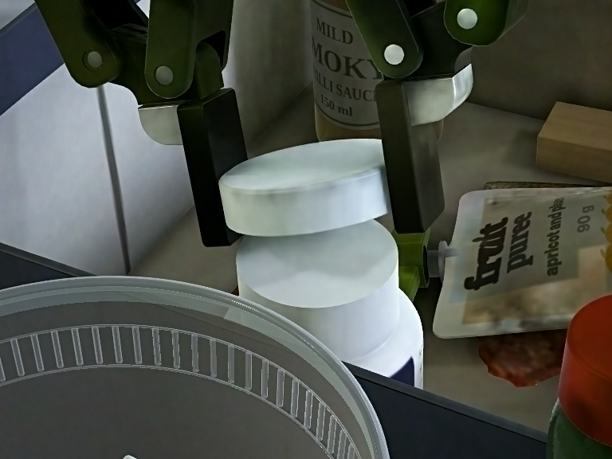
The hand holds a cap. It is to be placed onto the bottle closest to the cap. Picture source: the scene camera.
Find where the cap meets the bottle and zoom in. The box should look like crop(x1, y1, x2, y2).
crop(180, 100, 460, 380)
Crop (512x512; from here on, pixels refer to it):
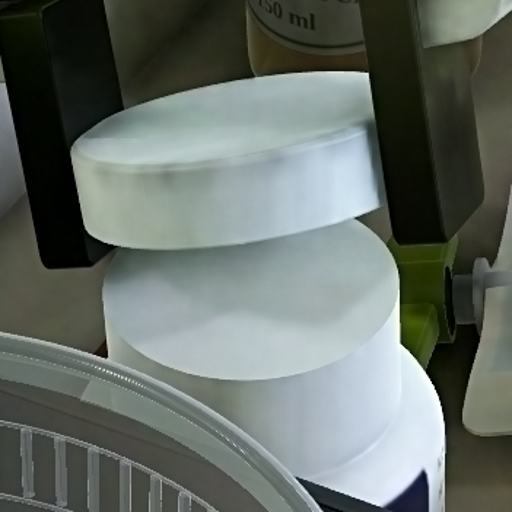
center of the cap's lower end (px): [253, 196]
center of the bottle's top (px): [250, 283]
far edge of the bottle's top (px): [246, 195]
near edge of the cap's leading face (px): [247, 244]
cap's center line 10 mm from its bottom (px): [241, 126]
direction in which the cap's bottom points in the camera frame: [0.17, 0.95, 0.27]
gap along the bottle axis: 0.0115 m
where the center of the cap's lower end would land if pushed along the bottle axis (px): [256, 263]
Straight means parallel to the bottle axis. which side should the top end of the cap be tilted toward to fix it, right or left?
right
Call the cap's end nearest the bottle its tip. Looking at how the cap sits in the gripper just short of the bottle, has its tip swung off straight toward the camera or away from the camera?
Its tip has swung 21.5° toward the camera.
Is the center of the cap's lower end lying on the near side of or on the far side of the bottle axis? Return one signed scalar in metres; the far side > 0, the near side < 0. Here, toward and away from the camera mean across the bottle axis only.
0.0046
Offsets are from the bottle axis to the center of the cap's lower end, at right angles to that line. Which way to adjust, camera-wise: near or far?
Near.
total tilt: 22.6°
